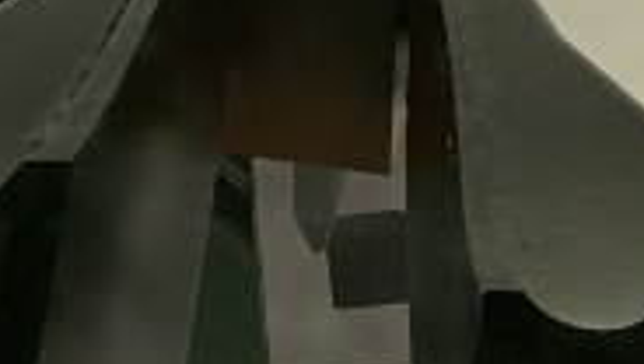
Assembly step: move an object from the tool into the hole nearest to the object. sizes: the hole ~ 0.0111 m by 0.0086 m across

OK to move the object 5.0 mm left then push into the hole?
No. That move goes the wrong way. Twist the object 16° counterclockwise, as seen from its tail end. Move the object 5.0 mm right. Then push it straight in.
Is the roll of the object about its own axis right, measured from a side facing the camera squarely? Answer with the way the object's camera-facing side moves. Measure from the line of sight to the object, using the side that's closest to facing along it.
No
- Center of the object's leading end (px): (319, 238)
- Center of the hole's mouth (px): (370, 258)
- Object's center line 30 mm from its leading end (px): (319, 36)
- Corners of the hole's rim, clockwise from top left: (322, 217), (405, 208), (420, 301), (333, 310)
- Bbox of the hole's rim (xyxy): [322, 208, 420, 310]
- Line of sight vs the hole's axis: 35°
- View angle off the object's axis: 35°
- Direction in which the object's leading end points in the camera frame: [-0.03, 0.75, 0.66]
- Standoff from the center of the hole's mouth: 3.3 mm
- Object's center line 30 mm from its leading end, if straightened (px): (314, 38)
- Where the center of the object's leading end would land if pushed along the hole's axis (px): (320, 257)
